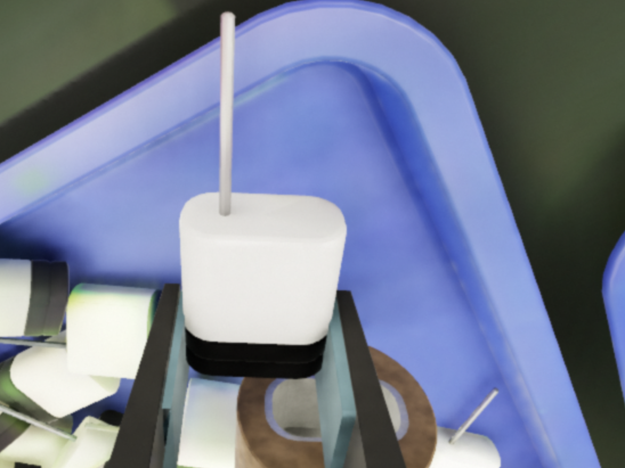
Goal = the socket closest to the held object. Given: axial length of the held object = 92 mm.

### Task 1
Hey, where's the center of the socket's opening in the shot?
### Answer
[335, 407]

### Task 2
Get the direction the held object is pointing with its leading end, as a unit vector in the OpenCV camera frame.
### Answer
[-0.04, 0.82, 0.57]

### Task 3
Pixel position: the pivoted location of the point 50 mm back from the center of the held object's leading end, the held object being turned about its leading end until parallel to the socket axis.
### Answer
[264, 202]

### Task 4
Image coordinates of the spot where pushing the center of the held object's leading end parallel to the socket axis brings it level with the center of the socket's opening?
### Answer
[250, 410]

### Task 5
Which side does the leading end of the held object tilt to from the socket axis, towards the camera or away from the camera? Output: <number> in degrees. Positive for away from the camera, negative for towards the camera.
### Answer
-0.1

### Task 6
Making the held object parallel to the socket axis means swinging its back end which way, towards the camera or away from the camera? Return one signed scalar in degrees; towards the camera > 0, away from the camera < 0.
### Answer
+0.1

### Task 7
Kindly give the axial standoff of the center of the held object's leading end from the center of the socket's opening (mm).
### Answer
28 mm

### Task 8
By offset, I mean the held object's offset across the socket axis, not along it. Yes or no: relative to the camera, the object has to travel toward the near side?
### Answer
No

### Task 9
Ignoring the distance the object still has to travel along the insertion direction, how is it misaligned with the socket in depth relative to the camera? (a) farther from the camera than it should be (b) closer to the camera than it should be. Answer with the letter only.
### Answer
b

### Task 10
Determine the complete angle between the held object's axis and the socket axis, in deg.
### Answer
0.1 deg
